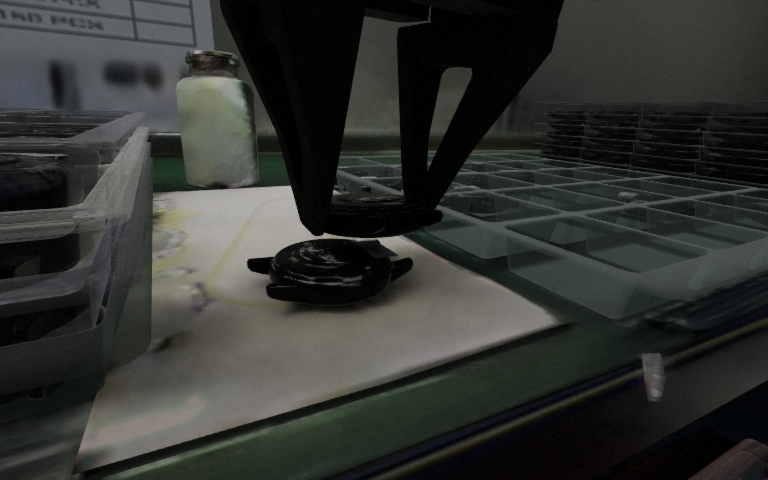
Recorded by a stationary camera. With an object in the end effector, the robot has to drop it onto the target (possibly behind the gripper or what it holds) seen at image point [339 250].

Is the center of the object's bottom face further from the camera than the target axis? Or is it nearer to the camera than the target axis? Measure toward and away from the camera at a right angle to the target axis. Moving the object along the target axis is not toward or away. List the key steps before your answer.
Leading end at (369, 226), target at (339, 250)
Gap along the axis ≈ 6.3 mm
Pushed straight on, it lands at (368, 242)
Its miss has a component of 9.3 px further from the camera
Scale that way ≈ 0.85 px/mm
Offset = 9.3 / 0.85 = 10.9 mm
Final answer: Further

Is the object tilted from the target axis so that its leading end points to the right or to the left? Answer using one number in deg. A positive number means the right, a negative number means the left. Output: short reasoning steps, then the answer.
Leading end at (369, 226)
10 mm back along its center line: (369, 201)
If it were straight, that would be at (369, 201)
The difference has a component of 0.7 px to the left
At about 2.59 px/mm, that's 0.7 / 2.59 = 0.3 mm
Its back end leans asin(0.3 / 10) = 2° that way, so its leading end points to the right
Final answer: +2

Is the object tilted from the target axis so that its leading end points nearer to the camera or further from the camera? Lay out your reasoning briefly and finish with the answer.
If it were straight, the object would be seen about 74° from end-on
It's seen about 78° from end-on
Its back end leans 78 - 74 = 4° further from the camera, so its leading end points nearer to the camera
Final answer: Nearer

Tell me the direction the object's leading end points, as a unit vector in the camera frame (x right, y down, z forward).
[0.00, 0.97, 0.23]

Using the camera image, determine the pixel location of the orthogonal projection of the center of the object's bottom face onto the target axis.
(339, 234)

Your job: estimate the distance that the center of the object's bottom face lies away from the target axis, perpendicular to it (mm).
15.6 mm
